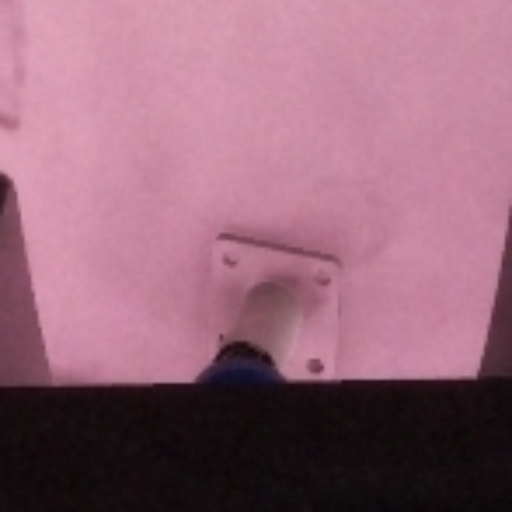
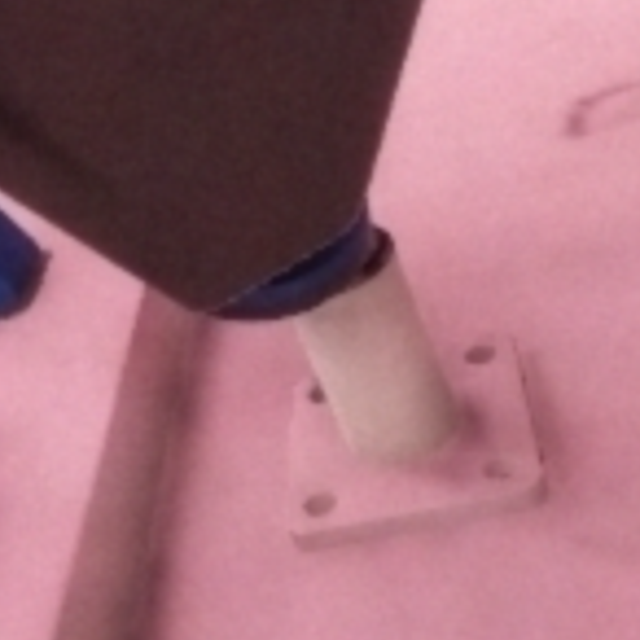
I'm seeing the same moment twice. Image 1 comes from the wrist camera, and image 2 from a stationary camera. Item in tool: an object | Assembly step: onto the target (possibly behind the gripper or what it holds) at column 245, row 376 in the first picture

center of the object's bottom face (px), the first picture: (240, 416)
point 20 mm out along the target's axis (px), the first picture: (201, 482)
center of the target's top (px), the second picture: (331, 255)
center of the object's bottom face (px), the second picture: (266, 246)
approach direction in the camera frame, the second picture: [0.42, 0.83, 0.36]
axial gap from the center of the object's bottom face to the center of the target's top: 2.2 mm
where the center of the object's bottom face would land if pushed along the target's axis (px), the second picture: (277, 272)
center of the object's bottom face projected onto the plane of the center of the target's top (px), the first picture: (245, 405)
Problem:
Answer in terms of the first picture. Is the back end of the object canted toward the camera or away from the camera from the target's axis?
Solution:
toward
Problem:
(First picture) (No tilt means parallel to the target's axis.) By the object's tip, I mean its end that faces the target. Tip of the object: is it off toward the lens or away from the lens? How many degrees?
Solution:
Away from the lens, 15°
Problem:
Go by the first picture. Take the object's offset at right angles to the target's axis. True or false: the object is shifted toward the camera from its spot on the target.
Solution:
False
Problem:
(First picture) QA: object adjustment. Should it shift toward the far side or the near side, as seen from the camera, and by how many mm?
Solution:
Near side, 3.6 mm
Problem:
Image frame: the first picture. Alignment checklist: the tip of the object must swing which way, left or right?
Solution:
right
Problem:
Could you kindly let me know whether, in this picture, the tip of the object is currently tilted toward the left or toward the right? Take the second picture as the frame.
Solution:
The tip is tilted toward the left.
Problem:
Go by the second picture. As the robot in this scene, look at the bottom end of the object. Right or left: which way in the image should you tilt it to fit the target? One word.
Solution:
right
